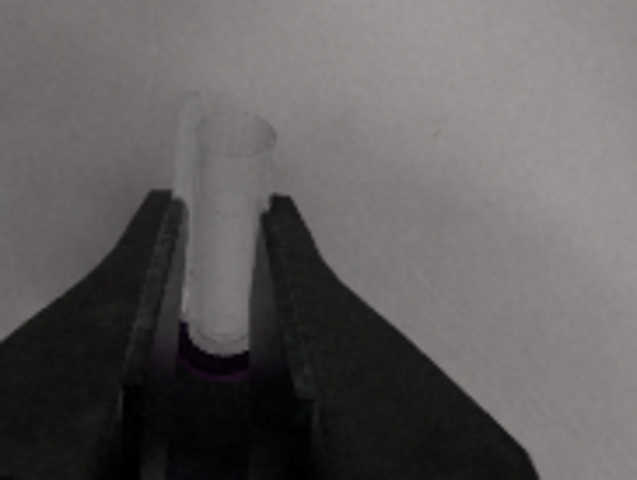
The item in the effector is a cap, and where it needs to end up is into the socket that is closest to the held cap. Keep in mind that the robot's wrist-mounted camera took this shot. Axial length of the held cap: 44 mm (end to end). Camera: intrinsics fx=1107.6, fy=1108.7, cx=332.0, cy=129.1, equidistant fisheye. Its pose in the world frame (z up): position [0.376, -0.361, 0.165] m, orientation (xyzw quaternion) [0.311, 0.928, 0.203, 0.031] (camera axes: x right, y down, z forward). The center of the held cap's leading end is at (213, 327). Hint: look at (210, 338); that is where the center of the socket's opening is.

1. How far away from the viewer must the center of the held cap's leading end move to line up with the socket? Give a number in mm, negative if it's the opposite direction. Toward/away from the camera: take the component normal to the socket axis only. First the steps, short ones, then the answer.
Leading end at (213, 327), socket at (210, 338)
Gap along the axis ≈ 2.0 mm
Pushed straight in, it lands at (213, 335)
Its miss has a component of 2.8 px away from the viewer
Scale that way ≈ 4.44 px/mm
Offset = 2.8 / 4.44 = 0.6 mm
Final answer: -0.6
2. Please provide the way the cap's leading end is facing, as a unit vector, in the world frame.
[0.66, 0.73, -0.19]
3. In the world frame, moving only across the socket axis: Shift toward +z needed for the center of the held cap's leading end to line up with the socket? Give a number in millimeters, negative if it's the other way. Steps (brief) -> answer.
Move to the right ≈ -0.5 mm, along [-0.76, 0.65, -0.01]
Move away from the viewer ≈ -0.6 mm, along [-0.15, -0.19, -0.97]
z: -0.5 × -0.01 + -0.6 × -0.97 = 0.6 mm
Final answer: 0.6
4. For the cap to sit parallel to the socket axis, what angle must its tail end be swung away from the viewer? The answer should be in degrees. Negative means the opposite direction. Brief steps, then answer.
Leading end at (213, 327)
30 mm back along its center line: (221, 183)
If it were straight, that would be at (218, 189)
The difference has a component of 7.0 px away from the viewer
At about 4.37 px/mm, that's 7.0 / 4.37 = 1.6 mm
Its tail end leans asin(1.6 / 30) = 3° that way, so its leading end points toward the viewer
Final answer: -3
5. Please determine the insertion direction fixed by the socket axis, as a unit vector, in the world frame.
[0.64, 0.73, -0.24]
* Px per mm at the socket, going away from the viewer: 4.5
